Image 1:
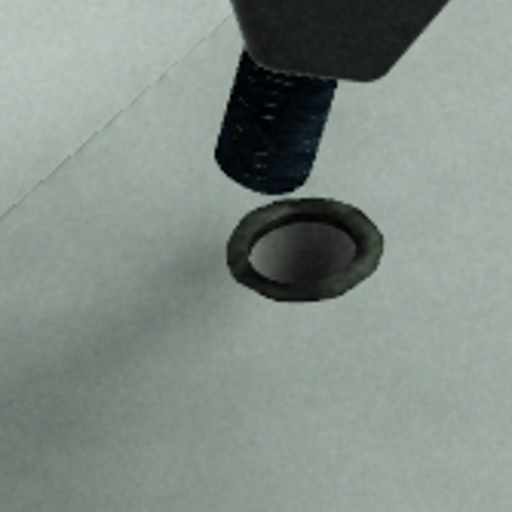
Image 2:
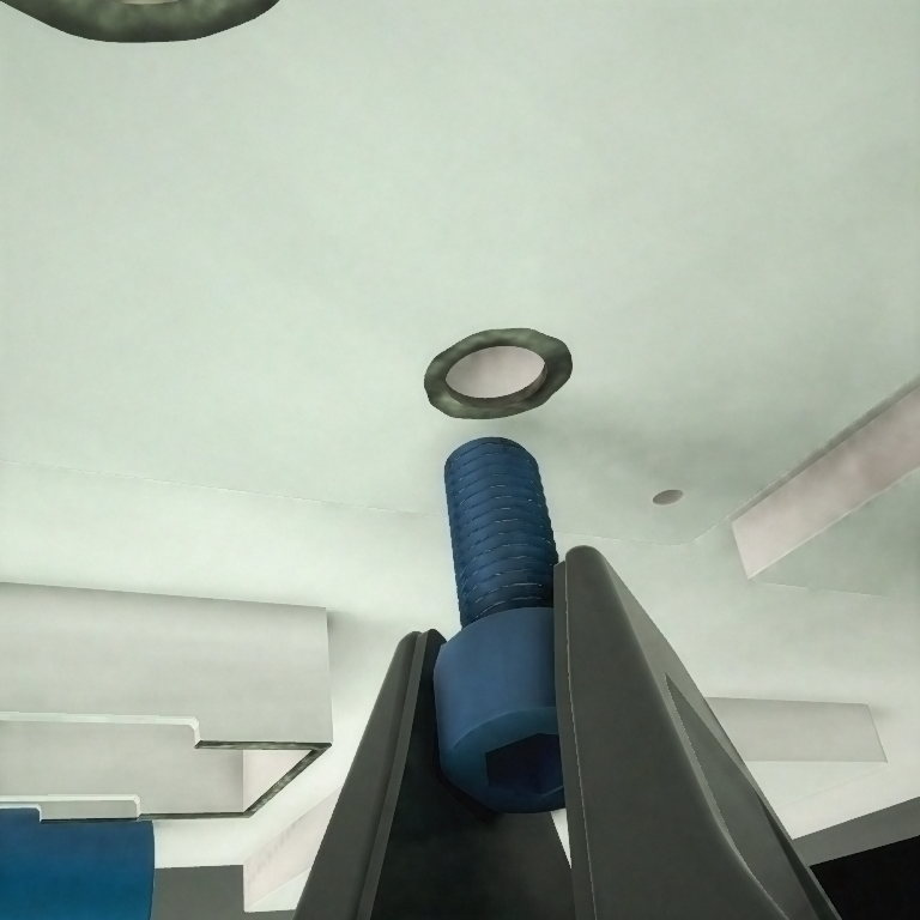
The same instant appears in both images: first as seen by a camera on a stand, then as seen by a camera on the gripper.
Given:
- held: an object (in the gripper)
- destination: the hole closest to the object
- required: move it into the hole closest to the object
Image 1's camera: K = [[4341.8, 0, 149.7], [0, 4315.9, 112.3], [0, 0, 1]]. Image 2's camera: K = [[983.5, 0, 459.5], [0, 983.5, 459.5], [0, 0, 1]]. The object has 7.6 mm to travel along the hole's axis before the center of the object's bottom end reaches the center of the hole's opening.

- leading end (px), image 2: (490, 471)
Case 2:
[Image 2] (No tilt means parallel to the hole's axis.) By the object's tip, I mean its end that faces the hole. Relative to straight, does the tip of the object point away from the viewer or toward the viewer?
away
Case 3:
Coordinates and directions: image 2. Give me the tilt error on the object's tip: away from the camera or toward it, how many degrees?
Away from the camera, 17°
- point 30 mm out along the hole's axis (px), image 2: (555, 717)
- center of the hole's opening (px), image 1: (302, 247)
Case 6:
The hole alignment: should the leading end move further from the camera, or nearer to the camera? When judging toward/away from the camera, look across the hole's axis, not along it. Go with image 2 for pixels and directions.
nearer
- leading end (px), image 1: (262, 164)
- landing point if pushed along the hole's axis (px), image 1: (270, 234)
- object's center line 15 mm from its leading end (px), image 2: (513, 606)
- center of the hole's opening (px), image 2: (496, 378)
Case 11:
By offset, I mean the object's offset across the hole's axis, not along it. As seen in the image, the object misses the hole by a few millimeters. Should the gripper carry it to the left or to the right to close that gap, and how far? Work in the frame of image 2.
To the right, 1.8 mm
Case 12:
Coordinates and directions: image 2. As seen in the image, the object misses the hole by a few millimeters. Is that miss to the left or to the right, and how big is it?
To the left, 1.8 mm
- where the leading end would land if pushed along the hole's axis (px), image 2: (478, 399)
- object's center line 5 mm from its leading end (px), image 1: (274, 119)
